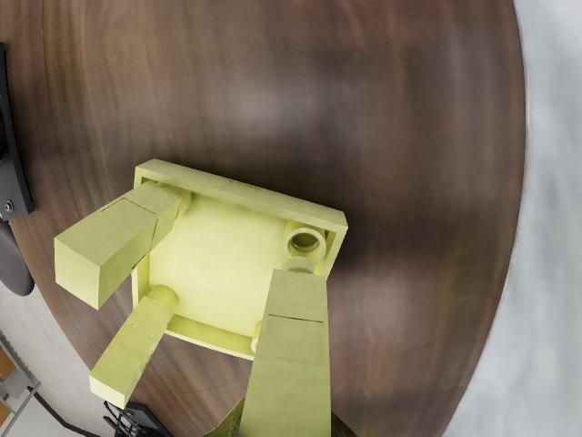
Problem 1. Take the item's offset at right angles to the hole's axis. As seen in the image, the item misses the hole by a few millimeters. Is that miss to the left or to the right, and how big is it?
To the left, 3.3 mm

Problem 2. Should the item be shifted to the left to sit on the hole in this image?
No

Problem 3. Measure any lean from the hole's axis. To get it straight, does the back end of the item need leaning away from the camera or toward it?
Toward the camera

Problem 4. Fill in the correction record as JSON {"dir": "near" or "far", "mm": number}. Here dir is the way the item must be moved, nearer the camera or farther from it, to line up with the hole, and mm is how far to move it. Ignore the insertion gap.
{"dir": "near", "mm": 3.1}

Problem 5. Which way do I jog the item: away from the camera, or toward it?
toward
